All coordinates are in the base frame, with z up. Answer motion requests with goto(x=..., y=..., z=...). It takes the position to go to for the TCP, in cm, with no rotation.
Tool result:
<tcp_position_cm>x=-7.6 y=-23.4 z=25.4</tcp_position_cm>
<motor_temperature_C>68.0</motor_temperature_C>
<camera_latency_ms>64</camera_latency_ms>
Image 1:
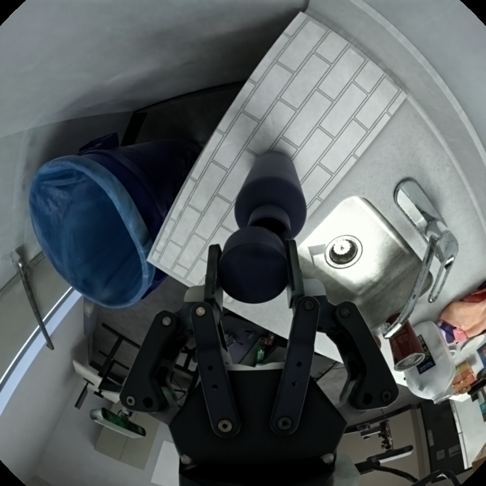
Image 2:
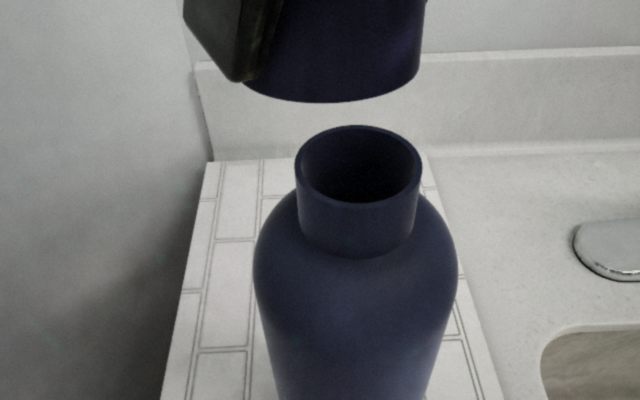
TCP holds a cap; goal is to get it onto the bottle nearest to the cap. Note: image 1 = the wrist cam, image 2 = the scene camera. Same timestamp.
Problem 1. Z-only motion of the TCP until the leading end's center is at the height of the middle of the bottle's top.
goto(x=-7.6, y=-23.4, z=22.2)
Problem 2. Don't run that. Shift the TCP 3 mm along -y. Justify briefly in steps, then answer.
Now at x=-7.6 y=-23.4 z=25.4
Move by x=0.0 y=-0.3 z=0.0
x: -7.6 + 0.0 = -7.6
y: -23.4 - 0.3 = -23.7
z: 25.4 + 0.0 = 25.4
Answer: goto(x=-7.6, y=-23.7, z=25.4)
